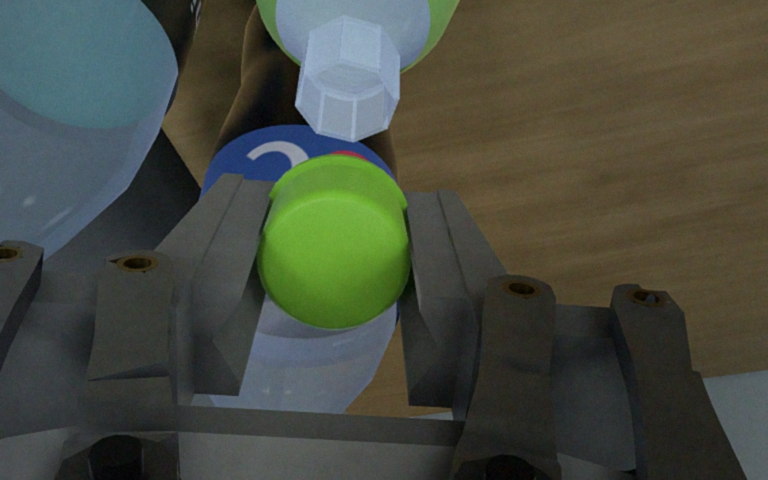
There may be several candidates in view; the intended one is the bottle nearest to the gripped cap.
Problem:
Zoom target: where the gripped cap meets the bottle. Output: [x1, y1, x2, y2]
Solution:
[170, 0, 540, 370]
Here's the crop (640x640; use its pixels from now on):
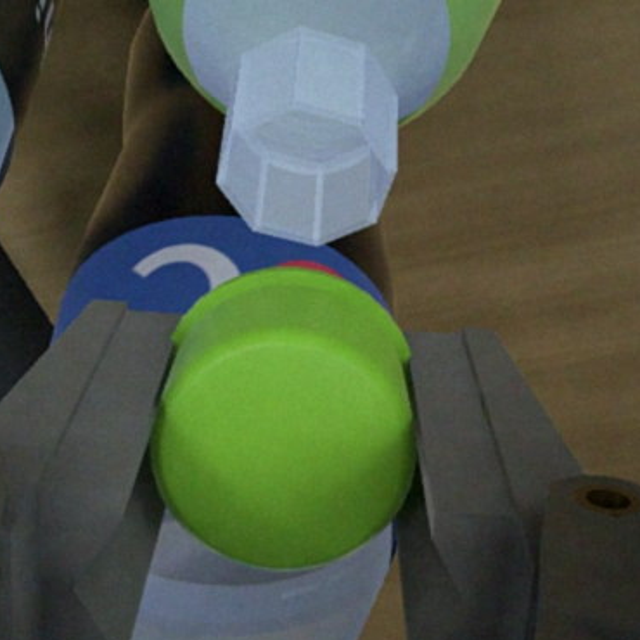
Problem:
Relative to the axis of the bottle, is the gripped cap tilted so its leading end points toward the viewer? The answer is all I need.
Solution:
No
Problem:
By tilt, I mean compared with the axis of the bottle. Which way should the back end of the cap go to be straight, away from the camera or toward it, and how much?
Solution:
Away from the camera, 28 degrees.
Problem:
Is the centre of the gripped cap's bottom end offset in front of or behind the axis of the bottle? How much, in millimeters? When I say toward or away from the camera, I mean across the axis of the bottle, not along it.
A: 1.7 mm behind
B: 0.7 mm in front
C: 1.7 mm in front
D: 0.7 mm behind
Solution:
A
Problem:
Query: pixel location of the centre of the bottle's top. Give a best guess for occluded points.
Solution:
(305, 177)
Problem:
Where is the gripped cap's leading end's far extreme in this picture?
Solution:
(279, 510)
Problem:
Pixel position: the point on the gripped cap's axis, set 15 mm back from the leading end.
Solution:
(285, 433)
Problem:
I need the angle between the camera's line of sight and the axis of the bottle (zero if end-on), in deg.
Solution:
38°
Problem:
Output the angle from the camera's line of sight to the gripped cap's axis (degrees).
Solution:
19°
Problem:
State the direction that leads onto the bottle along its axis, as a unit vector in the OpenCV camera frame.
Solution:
[0.01, -0.74, 0.67]
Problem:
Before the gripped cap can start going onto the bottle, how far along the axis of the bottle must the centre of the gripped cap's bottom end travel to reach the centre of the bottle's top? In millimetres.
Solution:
42.4 mm
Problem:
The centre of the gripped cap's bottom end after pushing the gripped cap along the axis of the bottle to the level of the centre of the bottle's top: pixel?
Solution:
(304, 186)
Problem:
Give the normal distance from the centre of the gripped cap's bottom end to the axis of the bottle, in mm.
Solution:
1.7 mm
